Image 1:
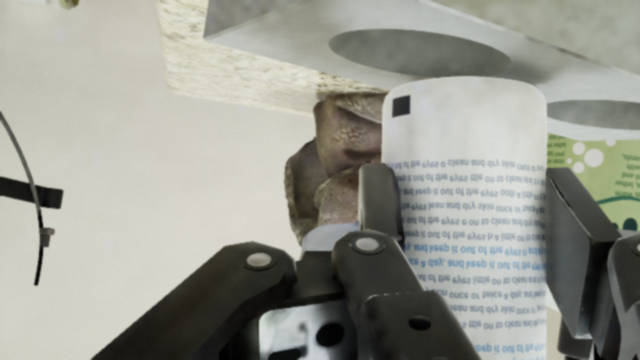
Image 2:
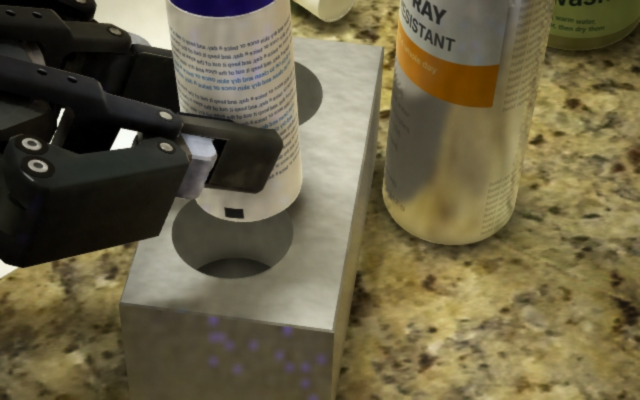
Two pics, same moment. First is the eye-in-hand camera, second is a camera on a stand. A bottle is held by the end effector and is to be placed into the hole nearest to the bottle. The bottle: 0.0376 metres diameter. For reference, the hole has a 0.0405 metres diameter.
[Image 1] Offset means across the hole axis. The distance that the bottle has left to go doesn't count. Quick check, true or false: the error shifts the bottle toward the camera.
False
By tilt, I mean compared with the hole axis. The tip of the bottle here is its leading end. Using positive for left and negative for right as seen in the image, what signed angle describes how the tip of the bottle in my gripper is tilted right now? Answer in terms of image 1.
7°
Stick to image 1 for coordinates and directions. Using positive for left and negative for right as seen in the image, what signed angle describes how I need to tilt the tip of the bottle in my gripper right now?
-7°
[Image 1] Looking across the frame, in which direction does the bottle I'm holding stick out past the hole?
To the right.
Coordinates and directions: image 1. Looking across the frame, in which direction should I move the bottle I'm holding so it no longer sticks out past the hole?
To the left.
